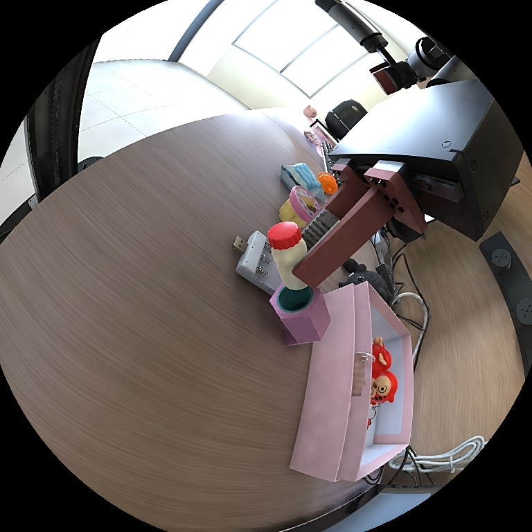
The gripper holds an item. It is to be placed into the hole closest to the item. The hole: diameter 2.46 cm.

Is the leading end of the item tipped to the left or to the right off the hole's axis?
left
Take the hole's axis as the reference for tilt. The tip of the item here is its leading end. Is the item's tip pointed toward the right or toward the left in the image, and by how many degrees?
Toward the left, 5°
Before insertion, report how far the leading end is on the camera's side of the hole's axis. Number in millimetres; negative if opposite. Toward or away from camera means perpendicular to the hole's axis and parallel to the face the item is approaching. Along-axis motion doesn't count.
-10.0
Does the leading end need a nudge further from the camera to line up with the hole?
no
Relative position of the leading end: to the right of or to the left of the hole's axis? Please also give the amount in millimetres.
right, 8.2 mm
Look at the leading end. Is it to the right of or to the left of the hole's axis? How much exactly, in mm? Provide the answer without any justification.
right, 8.2 mm
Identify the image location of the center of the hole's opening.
(294,296)
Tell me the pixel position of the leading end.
(298,278)
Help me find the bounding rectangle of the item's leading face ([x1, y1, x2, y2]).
[284, 267, 313, 291]
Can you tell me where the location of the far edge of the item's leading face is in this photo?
(293,269)
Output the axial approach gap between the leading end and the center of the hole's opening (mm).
3.9 mm
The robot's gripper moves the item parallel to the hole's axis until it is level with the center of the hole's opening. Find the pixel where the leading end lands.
(299,282)
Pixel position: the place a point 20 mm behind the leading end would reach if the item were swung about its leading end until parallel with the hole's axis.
(290,260)
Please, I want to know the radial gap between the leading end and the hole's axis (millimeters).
12.9 mm
